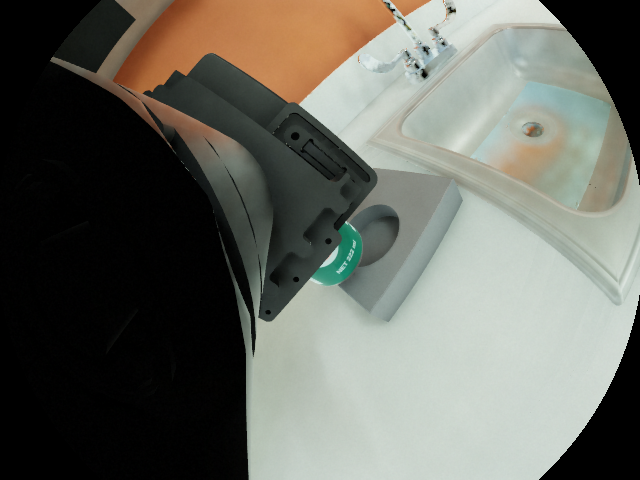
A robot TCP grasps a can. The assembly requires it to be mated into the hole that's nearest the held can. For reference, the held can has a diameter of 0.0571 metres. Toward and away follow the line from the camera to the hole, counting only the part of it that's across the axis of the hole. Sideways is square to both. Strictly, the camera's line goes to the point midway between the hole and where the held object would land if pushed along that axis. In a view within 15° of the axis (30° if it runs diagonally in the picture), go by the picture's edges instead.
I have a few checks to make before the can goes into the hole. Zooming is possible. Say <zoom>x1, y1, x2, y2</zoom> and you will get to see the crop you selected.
<zoom>270, 160, 440, 330</zoom>
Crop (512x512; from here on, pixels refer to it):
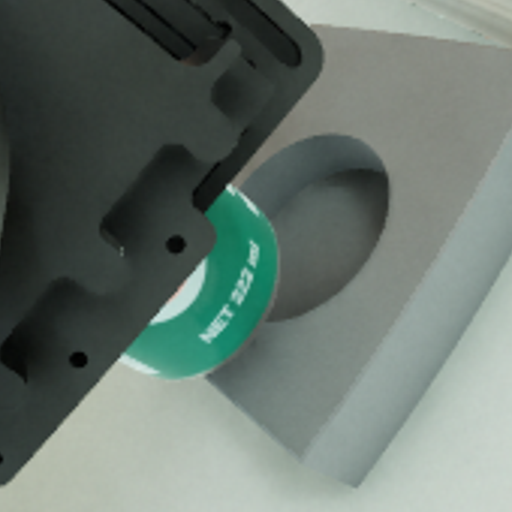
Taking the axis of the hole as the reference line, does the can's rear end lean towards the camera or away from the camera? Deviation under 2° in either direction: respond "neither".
neither
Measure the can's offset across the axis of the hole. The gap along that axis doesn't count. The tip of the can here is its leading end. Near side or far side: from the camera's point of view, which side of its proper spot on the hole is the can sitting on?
Far side
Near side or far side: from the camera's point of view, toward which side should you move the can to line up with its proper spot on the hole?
Near side
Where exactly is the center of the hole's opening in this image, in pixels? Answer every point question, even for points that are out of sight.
[294, 222]
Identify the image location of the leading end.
[212, 297]
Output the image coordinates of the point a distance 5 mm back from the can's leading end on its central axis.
[201, 290]
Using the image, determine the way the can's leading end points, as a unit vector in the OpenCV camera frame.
[0.69, 0.47, 0.56]
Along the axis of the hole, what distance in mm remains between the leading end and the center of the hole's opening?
1 mm
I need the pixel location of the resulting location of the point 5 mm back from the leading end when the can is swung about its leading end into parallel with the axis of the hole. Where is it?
[201, 290]
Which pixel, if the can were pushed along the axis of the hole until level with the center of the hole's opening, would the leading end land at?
[214, 299]
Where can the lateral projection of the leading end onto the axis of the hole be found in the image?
[292, 220]
